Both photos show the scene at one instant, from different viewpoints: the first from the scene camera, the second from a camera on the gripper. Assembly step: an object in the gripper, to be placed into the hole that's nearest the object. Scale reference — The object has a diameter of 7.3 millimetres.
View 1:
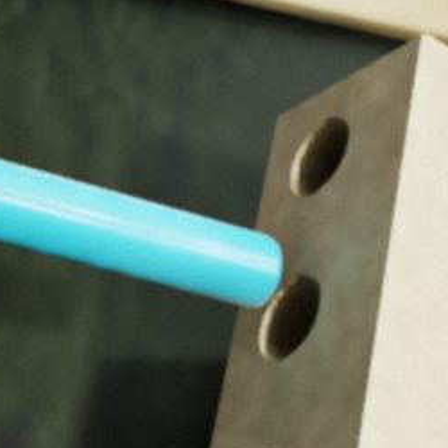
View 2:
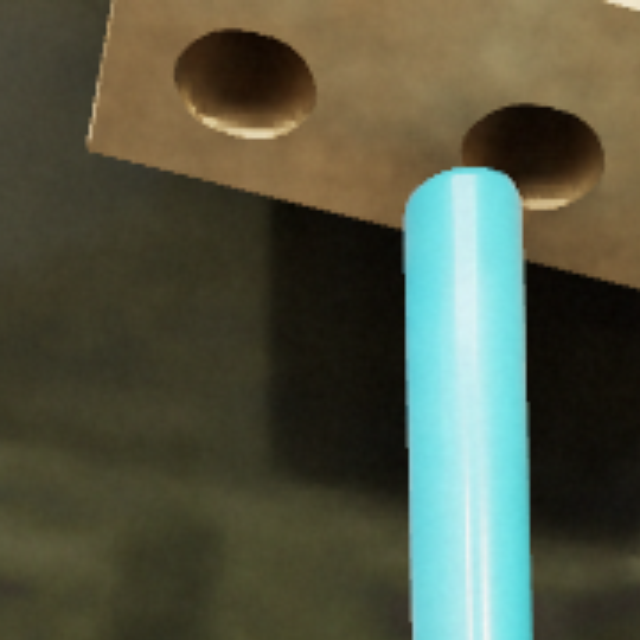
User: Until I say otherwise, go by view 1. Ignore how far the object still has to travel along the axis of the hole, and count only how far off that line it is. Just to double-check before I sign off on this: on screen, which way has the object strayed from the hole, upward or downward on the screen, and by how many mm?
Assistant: Upward, 3 mm

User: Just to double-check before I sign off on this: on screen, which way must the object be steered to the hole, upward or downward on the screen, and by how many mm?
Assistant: Downward, 3 mm

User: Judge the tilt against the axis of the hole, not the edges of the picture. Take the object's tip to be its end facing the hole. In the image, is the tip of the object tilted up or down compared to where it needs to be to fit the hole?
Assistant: up

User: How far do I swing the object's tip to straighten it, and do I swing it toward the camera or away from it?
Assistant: 5°, toward the camera

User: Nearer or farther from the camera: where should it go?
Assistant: nearer

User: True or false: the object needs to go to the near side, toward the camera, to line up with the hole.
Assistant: True

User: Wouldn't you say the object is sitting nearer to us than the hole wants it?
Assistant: No
